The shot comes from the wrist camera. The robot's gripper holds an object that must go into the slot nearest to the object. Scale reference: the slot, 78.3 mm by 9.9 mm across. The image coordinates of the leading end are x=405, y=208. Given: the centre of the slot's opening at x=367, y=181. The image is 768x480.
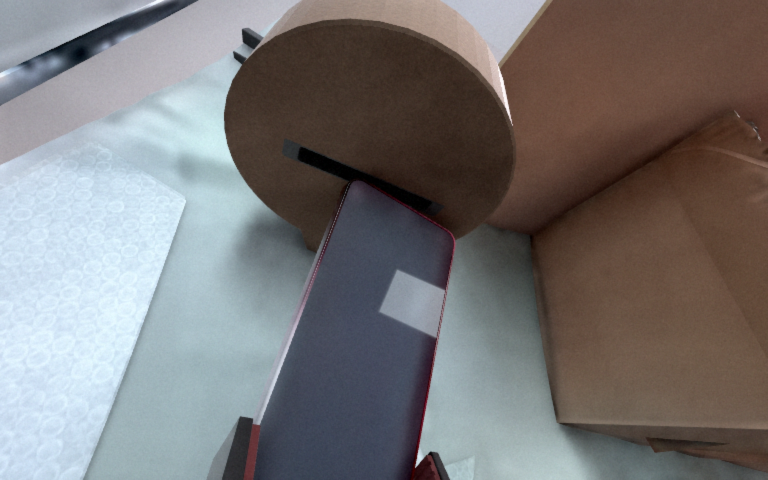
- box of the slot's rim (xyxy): [296, 146, 432, 211]
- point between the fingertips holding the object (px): x=338, y=436
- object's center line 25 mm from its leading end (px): x=395, y=246
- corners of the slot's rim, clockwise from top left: x=299, y=146, x=432, y=202, x=424, y=211, x=296, y=159
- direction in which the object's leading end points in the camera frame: [0.26, -0.88, 0.40]
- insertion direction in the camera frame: [0.12, -0.82, 0.56]
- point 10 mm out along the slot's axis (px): x=364, y=195
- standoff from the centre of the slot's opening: 3.8 mm
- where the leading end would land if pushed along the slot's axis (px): x=406, y=203
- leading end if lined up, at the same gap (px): x=366, y=186
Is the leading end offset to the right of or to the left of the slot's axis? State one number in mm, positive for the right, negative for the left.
23.7
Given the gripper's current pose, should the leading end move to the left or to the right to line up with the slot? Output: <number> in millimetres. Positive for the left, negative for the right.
23.7
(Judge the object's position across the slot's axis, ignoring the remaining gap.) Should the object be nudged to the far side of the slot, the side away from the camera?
No
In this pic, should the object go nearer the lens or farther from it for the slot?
Nearer
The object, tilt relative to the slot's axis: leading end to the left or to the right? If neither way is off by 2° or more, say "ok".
right
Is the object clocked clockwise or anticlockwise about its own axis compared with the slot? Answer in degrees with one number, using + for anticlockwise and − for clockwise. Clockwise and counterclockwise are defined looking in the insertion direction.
-11
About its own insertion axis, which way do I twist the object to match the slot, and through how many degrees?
Counterclockwise, through 11 degrees.
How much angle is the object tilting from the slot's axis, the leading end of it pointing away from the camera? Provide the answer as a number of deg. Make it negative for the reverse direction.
-10
